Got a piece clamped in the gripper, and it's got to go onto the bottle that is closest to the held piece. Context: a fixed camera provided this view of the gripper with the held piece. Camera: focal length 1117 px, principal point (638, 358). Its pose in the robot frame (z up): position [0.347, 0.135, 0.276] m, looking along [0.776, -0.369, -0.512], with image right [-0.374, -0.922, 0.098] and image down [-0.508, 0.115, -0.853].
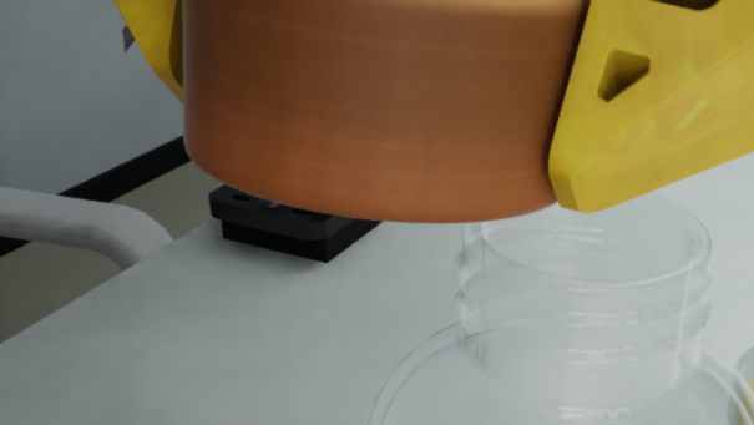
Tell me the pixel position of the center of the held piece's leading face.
(385, 166)
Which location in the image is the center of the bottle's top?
(589, 227)
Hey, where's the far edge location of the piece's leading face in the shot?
(399, 123)
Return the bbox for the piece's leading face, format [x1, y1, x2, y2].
[185, 117, 569, 227]
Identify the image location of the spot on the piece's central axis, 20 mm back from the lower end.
(395, 10)
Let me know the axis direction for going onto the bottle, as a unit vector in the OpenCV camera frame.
[-0.10, 0.85, 0.51]
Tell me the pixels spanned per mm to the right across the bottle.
7.0
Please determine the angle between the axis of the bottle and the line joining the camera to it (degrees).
66°
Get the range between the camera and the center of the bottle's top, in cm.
16.0 cm
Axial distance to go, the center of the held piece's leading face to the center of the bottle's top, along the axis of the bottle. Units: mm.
9 mm
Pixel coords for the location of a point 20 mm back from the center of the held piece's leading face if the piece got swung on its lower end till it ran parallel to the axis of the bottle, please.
(382, 12)
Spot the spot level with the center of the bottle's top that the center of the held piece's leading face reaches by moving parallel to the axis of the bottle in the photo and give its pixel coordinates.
(386, 226)
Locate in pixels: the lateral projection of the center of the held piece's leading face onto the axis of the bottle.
(594, 169)
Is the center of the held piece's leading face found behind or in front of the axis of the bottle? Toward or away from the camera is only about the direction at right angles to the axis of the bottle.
In front
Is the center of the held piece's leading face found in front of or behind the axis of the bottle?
In front
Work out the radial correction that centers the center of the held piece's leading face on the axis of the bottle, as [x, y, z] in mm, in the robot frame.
[-5.0, -27.6, 0.0]
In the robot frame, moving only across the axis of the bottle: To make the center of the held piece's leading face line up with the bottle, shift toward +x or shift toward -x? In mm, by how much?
-x, 5 mm
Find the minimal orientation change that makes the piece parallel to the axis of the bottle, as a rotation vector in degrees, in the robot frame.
[-6, -5, 0]
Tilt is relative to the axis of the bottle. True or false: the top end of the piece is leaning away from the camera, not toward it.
True
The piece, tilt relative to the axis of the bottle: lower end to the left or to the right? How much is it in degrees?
Left, 4°
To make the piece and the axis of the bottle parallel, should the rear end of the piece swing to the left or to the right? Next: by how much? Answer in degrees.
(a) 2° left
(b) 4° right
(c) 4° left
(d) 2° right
c
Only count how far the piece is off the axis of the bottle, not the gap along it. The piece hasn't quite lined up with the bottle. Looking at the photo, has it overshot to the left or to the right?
It has overshot to the left.
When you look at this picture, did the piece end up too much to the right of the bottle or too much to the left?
left
